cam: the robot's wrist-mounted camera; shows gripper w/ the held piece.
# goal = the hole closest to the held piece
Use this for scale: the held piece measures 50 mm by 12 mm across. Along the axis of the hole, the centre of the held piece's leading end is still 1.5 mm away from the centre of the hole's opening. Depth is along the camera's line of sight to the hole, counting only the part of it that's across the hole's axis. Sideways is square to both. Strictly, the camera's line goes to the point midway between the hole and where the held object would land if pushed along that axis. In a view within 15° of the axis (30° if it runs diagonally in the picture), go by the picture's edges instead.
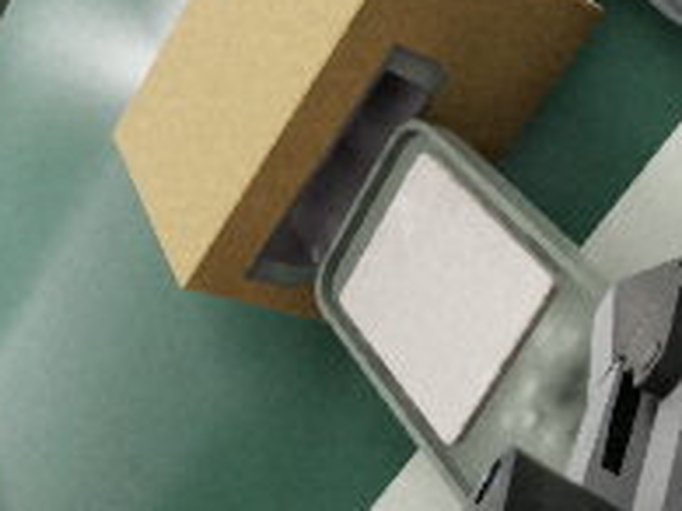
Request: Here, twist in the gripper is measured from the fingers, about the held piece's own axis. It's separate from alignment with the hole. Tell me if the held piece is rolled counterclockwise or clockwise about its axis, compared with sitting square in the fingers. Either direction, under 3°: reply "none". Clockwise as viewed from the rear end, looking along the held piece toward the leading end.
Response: none

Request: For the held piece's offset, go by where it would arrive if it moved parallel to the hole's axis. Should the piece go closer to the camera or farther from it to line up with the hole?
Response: Closer

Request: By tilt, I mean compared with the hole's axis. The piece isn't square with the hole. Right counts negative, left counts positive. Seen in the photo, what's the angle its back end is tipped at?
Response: -5°
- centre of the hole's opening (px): x=346, y=175
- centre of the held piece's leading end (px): x=373, y=205
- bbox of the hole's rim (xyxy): [269, 69, 424, 266]
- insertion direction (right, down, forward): [-0.42, -0.60, 0.69]
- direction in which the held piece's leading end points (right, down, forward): [-0.48, -0.53, 0.70]
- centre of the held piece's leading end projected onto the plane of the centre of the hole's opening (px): x=371, y=201
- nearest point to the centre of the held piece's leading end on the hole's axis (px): x=349, y=179
